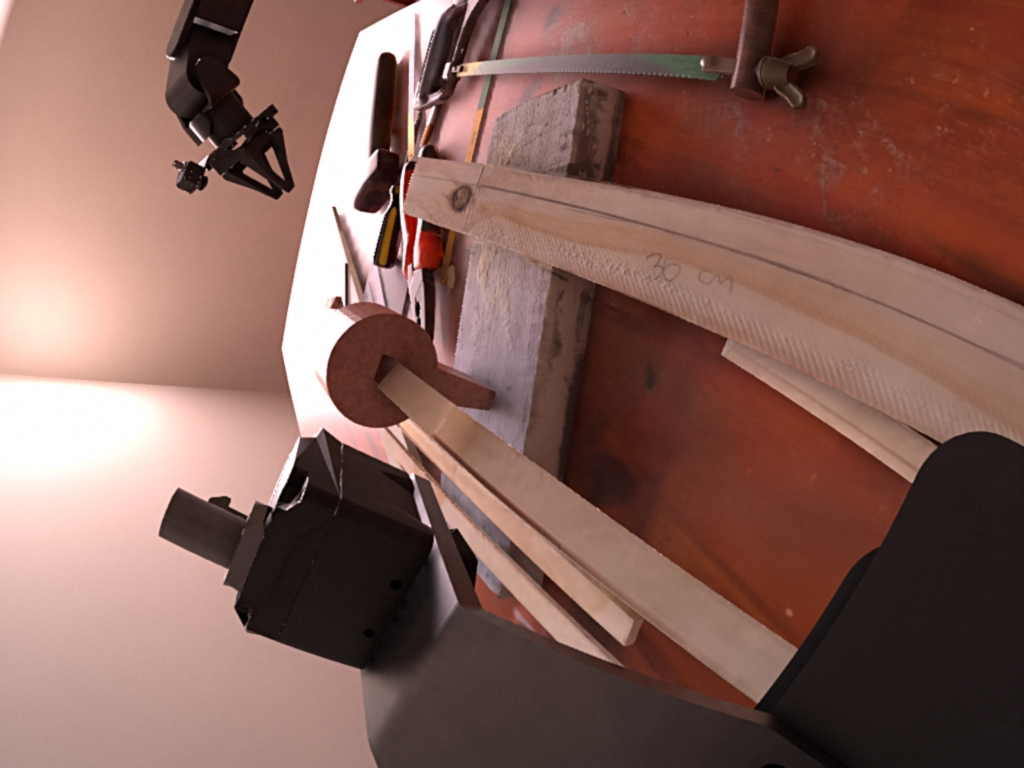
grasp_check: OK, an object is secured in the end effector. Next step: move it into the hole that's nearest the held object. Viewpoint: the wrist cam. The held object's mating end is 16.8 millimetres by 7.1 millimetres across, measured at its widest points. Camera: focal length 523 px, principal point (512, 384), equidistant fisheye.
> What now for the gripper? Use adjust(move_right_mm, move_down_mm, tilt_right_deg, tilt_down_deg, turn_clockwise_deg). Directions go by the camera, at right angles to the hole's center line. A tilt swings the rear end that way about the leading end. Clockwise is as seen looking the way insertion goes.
adjust(-3.3, -2.9, -6, -6, -28)

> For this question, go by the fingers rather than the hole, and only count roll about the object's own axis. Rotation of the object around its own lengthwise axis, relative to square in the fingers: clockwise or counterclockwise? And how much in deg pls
clockwise, 19 degrees

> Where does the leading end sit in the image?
(390, 377)

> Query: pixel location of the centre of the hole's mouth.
(384, 372)

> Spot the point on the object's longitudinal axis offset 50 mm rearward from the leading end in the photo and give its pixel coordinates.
(438, 417)

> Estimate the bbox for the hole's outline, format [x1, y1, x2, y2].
[371, 354, 394, 390]

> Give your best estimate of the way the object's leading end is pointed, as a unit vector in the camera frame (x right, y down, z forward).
[-0.60, -0.36, 0.72]

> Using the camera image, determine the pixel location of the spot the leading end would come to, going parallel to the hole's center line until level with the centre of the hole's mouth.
(390, 376)

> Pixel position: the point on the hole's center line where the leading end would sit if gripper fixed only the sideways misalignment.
(384, 372)

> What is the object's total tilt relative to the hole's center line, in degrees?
9 degrees
